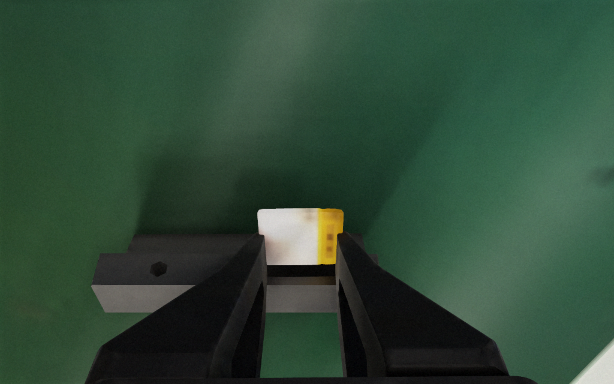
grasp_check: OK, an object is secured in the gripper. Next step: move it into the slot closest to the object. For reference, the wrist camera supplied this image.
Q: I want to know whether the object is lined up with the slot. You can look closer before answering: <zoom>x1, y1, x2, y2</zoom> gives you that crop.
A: <zoom>220, 170, 370, 320</zoom>
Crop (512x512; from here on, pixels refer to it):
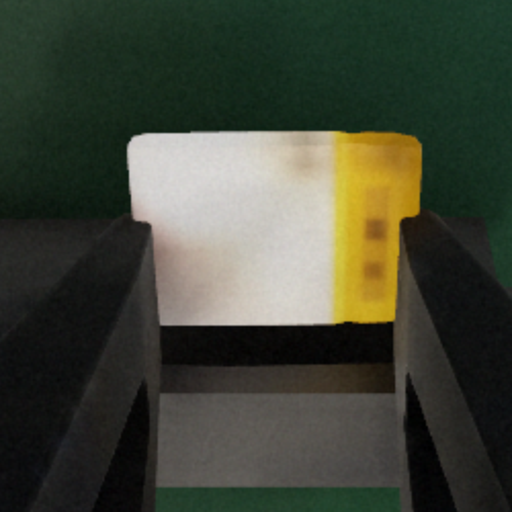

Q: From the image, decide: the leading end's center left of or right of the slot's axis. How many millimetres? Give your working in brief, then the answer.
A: Leading end at (277, 318), slot at (272, 339)
Gap along the axis ≈ 3.0 mm
Pushed straight in, it lands at (277, 337)
Its miss has a component of 5.0 px right
Scale that way ≈ 11.19 px/mm
Offset = 5.0 / 11.19 = 0.4 mm
Answer: 0.4 mm right

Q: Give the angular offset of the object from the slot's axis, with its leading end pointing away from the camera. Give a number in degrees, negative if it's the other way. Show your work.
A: Leading end at (277, 318)
20 mm back along its center line: (274, 155)
If it were straight, that would be at (280, 182)
The difference has a component of 28.0 px away from the camera
At about 9.88 px/mm, that's 28.0 / 9.88 = 2.8 mm
Its back end leans asin(2.8 / 20) = 8° that way, so its leading end points towards the camera
Answer: -8
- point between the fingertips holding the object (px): (276, 270)
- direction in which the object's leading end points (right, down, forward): [0.01, 0.75, 0.67]
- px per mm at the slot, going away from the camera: 9.6
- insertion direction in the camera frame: [-0.02, 0.64, 0.76]
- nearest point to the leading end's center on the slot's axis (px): (272, 320)
